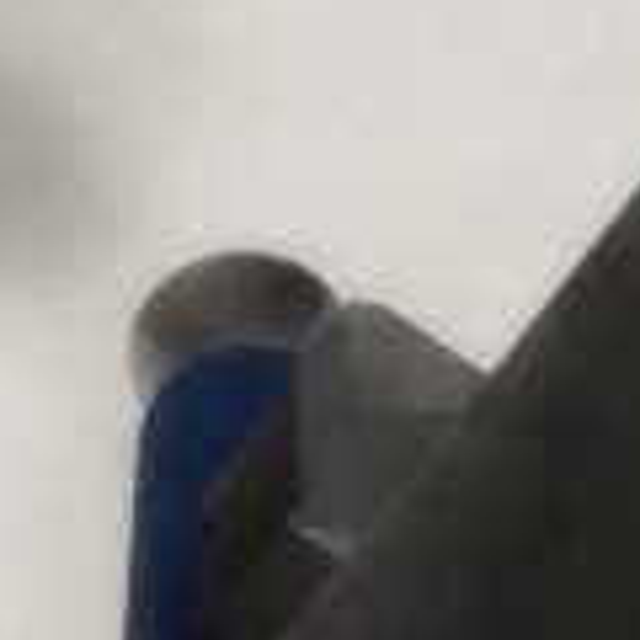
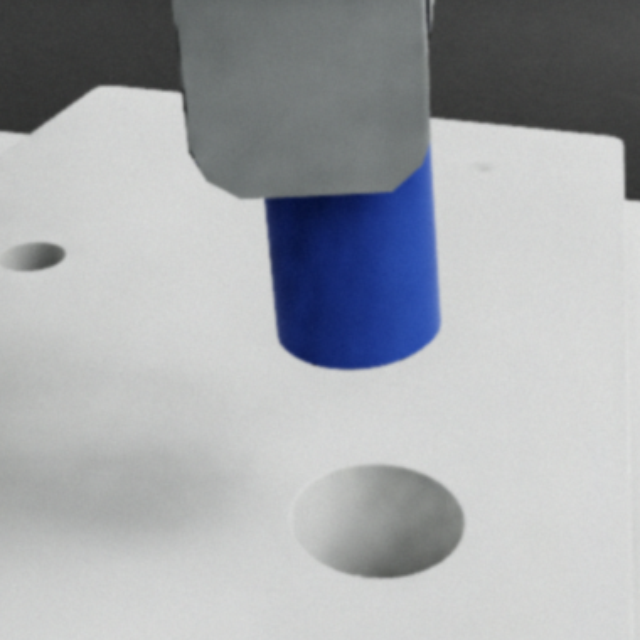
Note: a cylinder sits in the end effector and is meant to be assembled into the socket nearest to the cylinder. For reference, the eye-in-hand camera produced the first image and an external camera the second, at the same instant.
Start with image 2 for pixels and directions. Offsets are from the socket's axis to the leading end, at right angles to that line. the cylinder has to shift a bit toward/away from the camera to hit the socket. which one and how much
toward, 2 mm
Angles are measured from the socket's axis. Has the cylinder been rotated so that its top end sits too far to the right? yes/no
no
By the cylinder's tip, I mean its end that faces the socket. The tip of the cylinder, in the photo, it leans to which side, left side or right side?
right
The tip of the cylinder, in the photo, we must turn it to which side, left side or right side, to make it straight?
left
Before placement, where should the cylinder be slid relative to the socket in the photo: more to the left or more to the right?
It should be slid more to the right.
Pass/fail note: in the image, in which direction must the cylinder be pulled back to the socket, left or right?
Right
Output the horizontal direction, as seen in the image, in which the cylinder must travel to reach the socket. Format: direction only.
right
